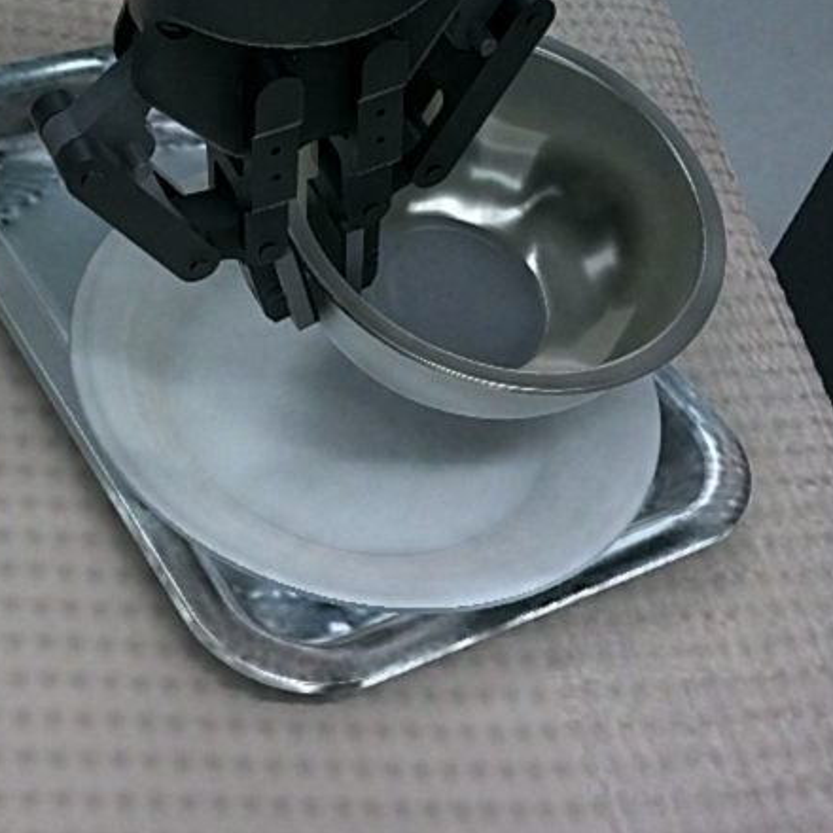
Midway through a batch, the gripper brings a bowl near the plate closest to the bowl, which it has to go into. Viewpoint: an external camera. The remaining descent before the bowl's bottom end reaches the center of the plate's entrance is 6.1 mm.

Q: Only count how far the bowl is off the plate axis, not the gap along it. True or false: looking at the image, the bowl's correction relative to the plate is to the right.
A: False
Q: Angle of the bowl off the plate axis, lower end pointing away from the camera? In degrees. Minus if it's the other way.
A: 8
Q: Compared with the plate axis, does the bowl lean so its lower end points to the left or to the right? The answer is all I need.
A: left
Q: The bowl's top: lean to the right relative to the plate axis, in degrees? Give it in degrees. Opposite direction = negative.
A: 3
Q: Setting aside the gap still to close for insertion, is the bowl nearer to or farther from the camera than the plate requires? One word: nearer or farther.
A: farther
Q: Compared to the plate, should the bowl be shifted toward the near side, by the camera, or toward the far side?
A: Toward the near side, 29.6 mm.
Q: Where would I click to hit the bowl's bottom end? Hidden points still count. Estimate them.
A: (450, 298)
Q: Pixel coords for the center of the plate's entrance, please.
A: (376, 357)
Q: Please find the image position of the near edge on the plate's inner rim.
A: (293, 574)
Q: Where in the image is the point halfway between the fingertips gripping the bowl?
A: (310, 284)
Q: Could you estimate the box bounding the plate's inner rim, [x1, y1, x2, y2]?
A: [86, 164, 647, 594]
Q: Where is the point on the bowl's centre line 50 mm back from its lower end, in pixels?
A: (500, 197)
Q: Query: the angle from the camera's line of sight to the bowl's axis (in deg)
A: 40 deg
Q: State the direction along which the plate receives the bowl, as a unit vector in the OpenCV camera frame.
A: [-0.21, 0.61, 0.76]
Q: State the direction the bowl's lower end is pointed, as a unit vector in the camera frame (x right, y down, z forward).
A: [-0.22, 0.49, 0.84]
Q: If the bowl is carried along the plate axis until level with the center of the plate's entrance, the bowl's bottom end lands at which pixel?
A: (445, 312)
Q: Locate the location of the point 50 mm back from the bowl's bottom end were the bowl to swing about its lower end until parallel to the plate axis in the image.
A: (497, 178)
